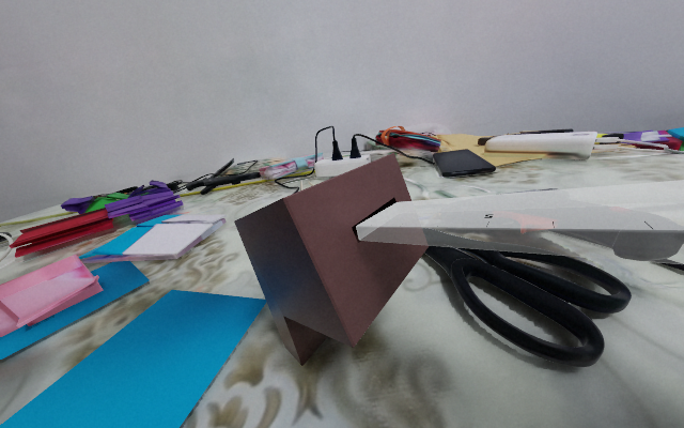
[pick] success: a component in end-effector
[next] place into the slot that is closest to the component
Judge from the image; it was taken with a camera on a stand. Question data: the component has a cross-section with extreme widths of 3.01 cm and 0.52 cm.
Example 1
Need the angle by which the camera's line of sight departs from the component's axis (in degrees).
57°
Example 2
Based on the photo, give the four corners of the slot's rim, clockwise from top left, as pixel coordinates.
[351, 227], [394, 196], [399, 209], [358, 243]
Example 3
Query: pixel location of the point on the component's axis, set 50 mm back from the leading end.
[575, 215]
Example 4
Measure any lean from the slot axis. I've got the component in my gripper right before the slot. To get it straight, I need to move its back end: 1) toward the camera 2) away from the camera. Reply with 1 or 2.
1
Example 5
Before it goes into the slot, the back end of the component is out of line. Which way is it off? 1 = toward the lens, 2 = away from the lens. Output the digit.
2
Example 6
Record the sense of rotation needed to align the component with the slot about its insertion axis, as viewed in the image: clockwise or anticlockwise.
anticlockwise
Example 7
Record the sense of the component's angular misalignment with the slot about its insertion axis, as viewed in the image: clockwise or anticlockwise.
clockwise
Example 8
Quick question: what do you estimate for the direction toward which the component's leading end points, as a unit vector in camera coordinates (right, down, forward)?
[-0.72, 0.03, 0.69]
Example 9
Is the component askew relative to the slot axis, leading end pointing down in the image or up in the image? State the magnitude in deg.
Up, 8°
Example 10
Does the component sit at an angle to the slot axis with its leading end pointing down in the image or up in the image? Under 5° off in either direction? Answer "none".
Up
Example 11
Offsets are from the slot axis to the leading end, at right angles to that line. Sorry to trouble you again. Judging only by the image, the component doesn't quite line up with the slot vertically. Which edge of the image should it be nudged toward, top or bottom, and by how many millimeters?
Top, 0.7 mm
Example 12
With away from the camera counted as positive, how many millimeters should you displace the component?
1.7 mm
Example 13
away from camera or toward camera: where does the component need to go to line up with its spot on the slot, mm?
away from camera, 1.7 mm
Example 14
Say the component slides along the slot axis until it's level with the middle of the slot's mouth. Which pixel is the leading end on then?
[376, 219]
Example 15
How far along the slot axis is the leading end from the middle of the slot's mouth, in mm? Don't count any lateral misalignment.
1.7 mm
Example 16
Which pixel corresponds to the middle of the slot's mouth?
[378, 217]
